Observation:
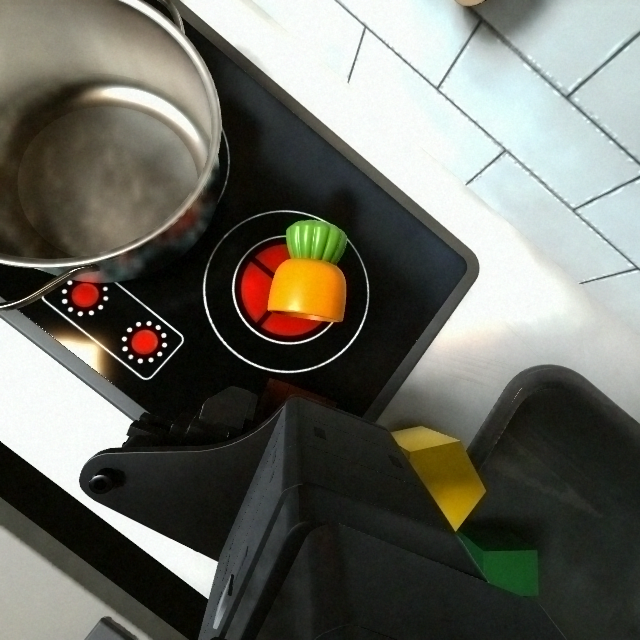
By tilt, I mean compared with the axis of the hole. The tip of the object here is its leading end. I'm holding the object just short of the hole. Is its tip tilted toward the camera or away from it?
Away from the camera.
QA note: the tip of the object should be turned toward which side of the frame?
Left
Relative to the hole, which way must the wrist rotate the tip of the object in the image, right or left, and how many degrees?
Left, 12.5 degrees
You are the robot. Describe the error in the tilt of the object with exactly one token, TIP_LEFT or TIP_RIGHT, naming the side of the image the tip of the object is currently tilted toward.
TIP_RIGHT
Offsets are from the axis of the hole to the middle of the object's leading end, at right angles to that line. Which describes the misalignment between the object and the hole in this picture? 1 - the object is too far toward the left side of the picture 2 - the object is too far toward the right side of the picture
2
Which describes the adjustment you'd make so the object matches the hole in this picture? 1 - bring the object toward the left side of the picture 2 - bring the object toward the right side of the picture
1
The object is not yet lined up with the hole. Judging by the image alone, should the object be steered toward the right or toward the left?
Toward the left
